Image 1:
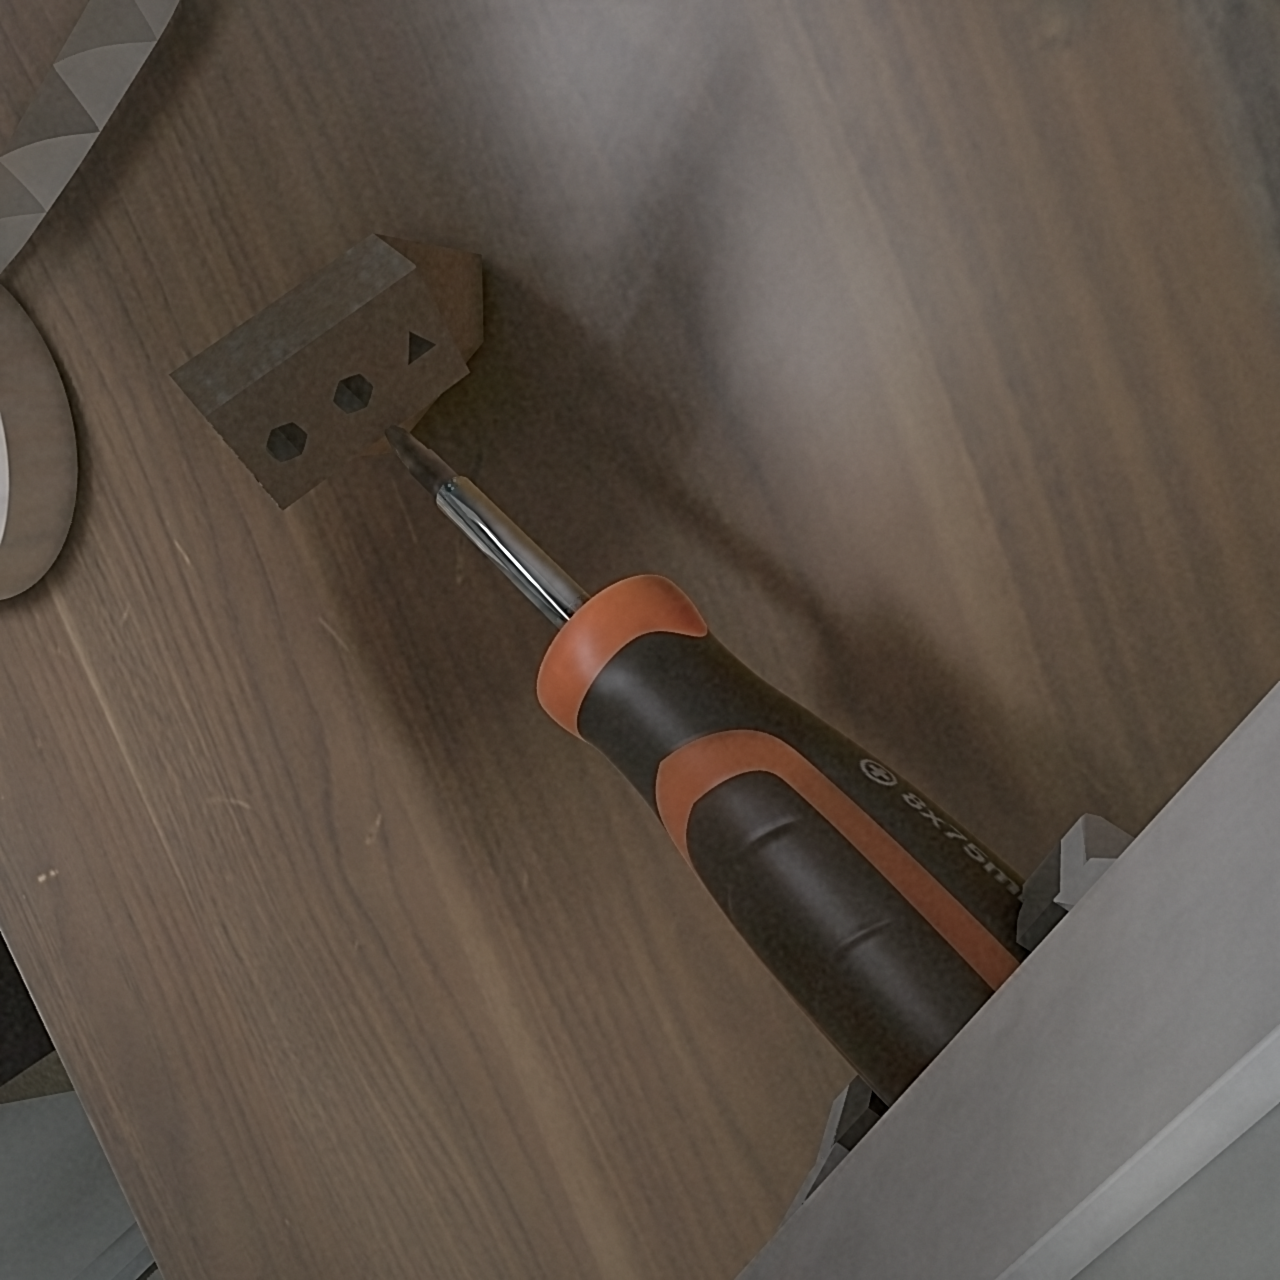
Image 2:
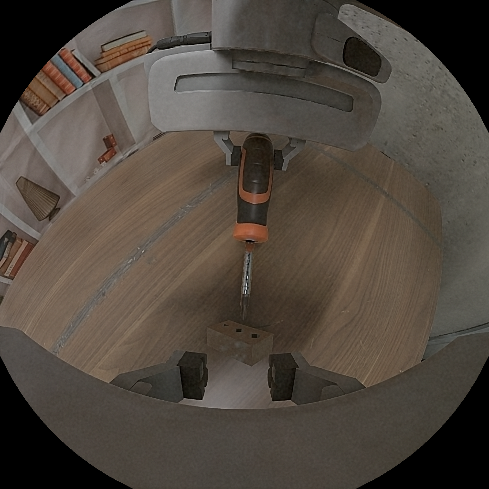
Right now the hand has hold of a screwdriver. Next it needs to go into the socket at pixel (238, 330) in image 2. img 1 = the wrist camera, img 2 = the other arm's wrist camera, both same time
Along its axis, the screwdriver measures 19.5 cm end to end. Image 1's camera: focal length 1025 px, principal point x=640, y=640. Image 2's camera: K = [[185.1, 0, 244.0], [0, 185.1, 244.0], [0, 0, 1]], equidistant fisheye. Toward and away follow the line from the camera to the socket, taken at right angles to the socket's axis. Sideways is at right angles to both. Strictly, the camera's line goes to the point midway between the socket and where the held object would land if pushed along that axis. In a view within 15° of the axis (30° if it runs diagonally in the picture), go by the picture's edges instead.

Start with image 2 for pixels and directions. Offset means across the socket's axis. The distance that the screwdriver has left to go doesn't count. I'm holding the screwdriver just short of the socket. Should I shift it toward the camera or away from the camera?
I should shift it toward the camera.
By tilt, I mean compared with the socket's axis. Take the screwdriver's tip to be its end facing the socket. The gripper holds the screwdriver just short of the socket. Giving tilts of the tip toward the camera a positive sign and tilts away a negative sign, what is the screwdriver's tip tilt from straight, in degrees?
+5°
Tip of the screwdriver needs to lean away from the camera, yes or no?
Yes
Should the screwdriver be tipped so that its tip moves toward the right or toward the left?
Its tip should move toward the right.
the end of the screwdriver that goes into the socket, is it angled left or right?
left
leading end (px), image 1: x=389, y=430
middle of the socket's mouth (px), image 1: x=353, y=394
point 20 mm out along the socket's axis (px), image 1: x=398, y=437
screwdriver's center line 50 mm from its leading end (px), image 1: x=528, y=566
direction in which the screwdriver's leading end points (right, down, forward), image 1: [-0.64, -0.61, 0.46]
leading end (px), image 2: x=243, y=319
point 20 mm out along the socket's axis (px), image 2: x=239, y=309
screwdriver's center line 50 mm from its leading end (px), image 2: x=247, y=265
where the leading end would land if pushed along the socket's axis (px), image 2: x=242, y=328
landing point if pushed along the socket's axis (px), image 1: x=371, y=413
